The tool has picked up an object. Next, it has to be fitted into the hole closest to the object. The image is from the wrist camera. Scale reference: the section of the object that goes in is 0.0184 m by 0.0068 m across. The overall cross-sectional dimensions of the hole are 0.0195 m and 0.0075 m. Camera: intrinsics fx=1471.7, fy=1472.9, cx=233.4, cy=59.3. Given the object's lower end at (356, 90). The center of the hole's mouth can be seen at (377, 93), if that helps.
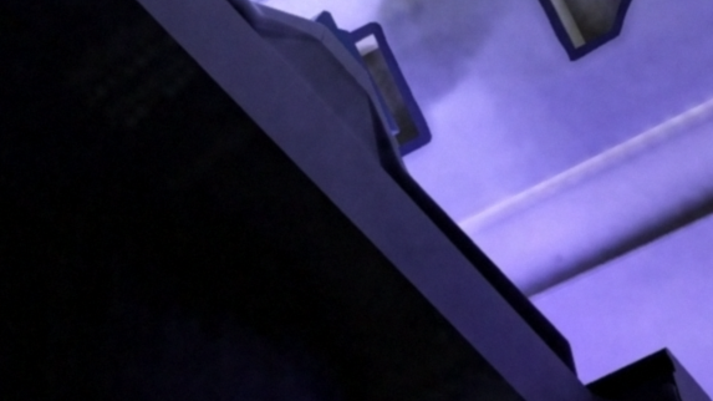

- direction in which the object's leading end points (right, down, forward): [0.45, 0.08, 0.89]
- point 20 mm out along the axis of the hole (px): (329, 84)
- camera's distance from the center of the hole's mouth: 24.6 cm
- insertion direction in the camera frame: [0.46, 0.09, 0.89]
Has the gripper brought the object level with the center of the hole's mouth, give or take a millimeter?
no
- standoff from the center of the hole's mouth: 0.0130 m
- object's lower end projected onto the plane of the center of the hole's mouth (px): (386, 96)
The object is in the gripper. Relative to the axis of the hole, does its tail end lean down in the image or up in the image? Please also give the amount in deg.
0°
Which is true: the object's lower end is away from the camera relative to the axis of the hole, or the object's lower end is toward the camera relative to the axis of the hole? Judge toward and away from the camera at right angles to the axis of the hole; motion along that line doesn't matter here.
toward
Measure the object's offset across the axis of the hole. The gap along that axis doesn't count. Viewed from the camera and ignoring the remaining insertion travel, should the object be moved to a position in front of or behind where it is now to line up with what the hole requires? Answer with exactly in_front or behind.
behind
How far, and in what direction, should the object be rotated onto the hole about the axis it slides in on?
3 degrees clockwise
